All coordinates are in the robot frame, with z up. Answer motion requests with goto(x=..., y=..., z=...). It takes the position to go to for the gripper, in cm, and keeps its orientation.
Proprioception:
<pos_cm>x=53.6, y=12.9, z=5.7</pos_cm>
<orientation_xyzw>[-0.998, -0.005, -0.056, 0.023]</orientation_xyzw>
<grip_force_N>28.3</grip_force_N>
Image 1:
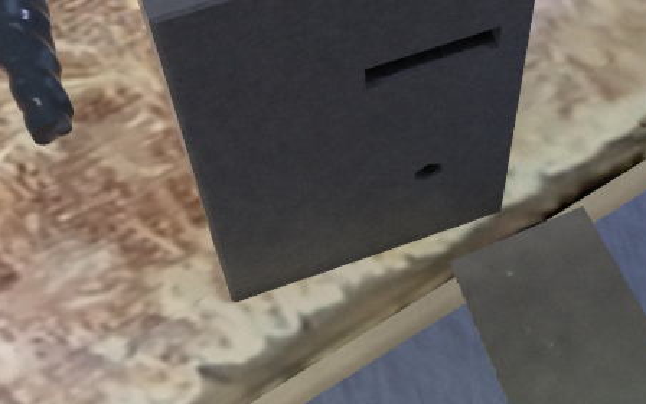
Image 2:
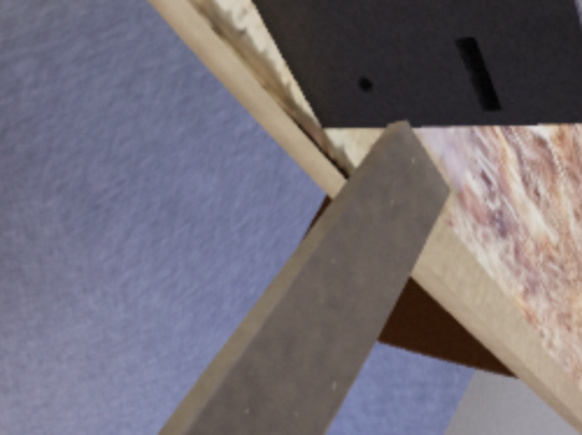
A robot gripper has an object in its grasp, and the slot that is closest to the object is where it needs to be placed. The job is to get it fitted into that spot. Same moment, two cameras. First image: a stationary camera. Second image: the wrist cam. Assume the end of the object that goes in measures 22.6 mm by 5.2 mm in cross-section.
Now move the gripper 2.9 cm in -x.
goto(x=50.7, y=12.9, z=5.7)
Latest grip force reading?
28.3 N
